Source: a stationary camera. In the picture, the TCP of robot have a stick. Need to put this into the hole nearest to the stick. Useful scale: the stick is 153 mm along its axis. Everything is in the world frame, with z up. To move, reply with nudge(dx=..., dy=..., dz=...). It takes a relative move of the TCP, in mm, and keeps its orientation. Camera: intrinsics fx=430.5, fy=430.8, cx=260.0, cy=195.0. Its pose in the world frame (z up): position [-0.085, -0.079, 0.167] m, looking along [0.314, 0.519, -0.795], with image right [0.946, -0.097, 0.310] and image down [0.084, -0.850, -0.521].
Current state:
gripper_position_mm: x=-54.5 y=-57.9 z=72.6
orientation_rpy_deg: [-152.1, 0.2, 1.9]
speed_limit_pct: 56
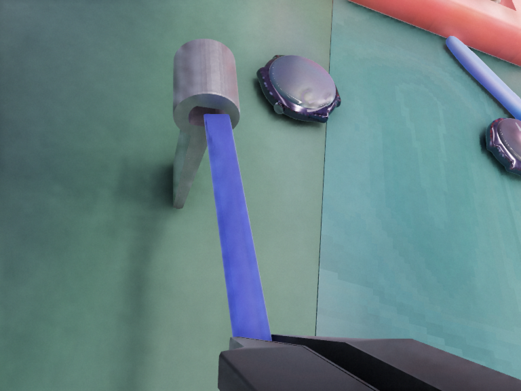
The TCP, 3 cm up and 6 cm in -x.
nudge(dx=-60.0, dy=0.0, dz=30.0)
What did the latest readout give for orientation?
[-152.1, 0.2, 1.9]
